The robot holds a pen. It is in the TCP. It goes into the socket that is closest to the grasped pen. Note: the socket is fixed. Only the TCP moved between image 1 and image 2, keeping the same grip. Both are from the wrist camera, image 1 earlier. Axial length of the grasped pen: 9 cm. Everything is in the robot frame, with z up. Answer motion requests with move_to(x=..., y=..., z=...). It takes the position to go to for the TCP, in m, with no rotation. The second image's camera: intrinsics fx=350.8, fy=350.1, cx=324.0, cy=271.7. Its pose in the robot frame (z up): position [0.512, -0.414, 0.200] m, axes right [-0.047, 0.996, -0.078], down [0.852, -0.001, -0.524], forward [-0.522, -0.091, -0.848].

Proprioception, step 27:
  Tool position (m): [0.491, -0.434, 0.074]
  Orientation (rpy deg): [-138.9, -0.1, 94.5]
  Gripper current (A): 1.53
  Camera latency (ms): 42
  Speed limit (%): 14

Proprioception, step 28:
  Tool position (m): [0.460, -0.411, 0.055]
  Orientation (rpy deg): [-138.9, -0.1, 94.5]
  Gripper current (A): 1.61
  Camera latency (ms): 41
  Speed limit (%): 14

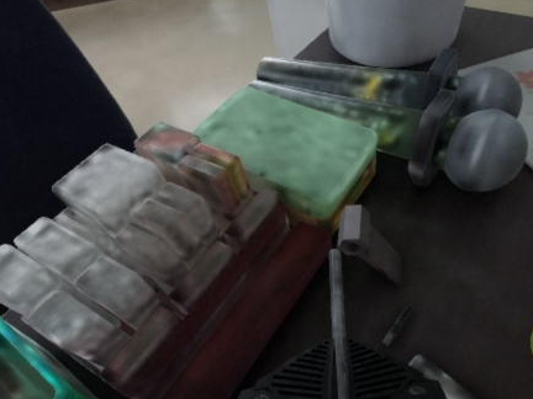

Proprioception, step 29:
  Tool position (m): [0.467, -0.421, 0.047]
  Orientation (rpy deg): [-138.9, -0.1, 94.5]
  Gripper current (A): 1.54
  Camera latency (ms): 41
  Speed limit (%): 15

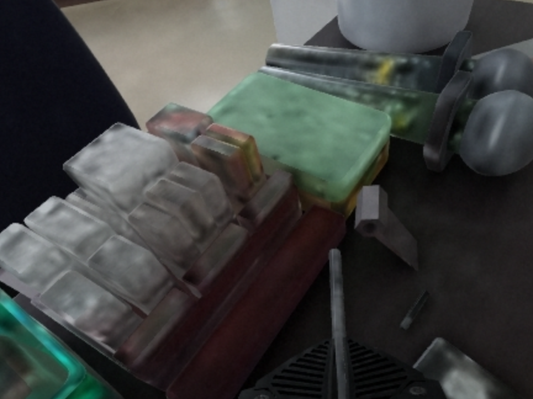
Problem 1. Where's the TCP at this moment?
[0.467, -0.421, 0.047]
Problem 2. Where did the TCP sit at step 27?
[0.491, -0.434, 0.074]
